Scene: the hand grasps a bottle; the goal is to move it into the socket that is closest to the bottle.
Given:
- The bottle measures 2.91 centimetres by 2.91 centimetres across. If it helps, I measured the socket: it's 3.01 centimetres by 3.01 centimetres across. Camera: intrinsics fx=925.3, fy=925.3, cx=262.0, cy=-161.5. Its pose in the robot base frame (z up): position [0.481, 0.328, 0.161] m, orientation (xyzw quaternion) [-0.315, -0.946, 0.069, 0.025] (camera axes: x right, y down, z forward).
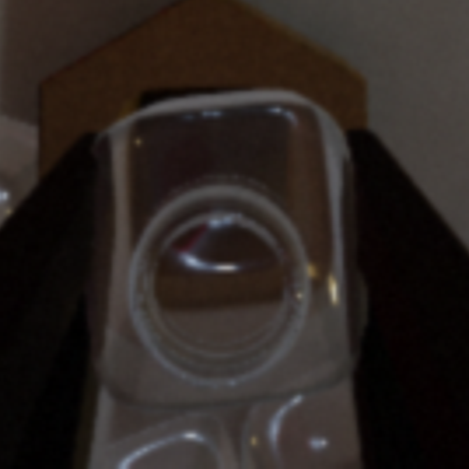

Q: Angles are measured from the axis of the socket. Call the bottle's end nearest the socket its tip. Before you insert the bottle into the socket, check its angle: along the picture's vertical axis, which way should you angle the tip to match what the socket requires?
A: Up
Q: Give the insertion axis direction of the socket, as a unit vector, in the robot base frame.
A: [0.00, 0.00, -1.00]
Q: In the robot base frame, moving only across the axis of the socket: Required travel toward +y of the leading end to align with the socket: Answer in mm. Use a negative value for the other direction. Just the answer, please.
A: -1.3
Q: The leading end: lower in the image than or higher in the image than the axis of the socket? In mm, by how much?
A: 2.1 mm higher
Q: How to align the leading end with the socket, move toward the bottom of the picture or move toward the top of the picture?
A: down
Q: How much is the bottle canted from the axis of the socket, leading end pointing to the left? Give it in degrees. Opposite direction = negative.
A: 0.8
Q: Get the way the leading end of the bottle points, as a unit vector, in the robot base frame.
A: [0.06, 0.06, -1.00]
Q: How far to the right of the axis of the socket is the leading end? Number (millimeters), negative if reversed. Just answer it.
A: 5.0
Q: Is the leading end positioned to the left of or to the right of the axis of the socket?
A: right
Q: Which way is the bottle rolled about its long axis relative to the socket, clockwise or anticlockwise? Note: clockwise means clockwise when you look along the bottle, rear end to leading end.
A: anticlockwise
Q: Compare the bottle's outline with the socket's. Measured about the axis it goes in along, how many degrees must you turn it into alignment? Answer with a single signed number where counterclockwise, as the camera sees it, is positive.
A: -4.9 degrees
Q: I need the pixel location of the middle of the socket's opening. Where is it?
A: [202, 180]
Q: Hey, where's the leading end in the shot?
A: [229, 195]
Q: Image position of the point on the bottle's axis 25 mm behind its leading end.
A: [226, 225]
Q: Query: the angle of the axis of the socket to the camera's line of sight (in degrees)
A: 12.2
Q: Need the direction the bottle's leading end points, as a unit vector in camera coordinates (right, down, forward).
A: [-0.02, 0.23, 0.97]
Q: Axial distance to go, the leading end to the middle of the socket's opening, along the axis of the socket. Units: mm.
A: Hard to tell when looking along the axis: about 12 to 29 mm. A side view would help.
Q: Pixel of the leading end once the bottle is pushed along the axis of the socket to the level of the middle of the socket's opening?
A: [233, 167]
